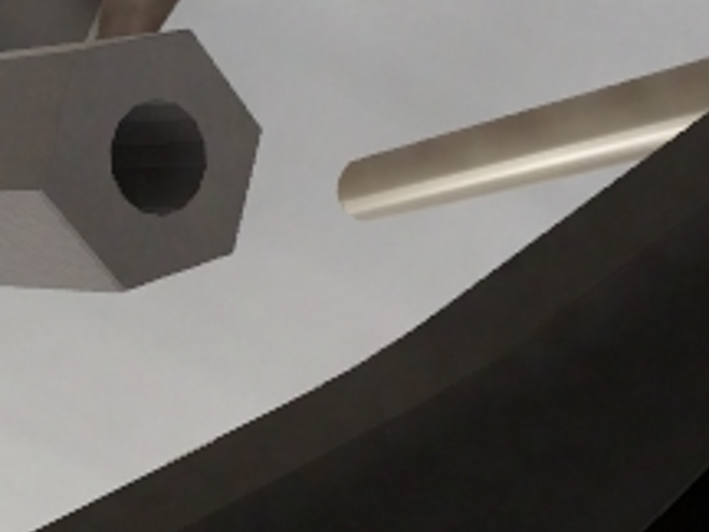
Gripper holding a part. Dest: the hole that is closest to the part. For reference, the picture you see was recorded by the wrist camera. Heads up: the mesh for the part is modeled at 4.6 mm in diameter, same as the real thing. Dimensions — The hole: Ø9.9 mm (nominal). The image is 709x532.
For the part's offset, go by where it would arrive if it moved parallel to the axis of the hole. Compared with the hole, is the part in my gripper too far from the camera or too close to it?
It's too close to the camera.
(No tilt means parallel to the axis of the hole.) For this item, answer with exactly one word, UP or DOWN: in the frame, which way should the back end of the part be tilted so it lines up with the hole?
DOWN
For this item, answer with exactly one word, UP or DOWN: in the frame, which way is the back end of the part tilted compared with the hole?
UP
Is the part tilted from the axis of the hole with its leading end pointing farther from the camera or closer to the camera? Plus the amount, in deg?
11 degrees farther
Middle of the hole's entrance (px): (159, 157)
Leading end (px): (358, 192)
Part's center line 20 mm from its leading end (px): (538, 145)
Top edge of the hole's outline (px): (158, 98)
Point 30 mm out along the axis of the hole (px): (418, 147)
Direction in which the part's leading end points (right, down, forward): [-0.64, 0.18, 0.75]
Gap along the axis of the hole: 26.6 mm
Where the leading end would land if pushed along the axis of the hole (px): (132, 194)
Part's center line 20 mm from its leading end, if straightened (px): (582, 189)
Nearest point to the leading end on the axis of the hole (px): (384, 148)
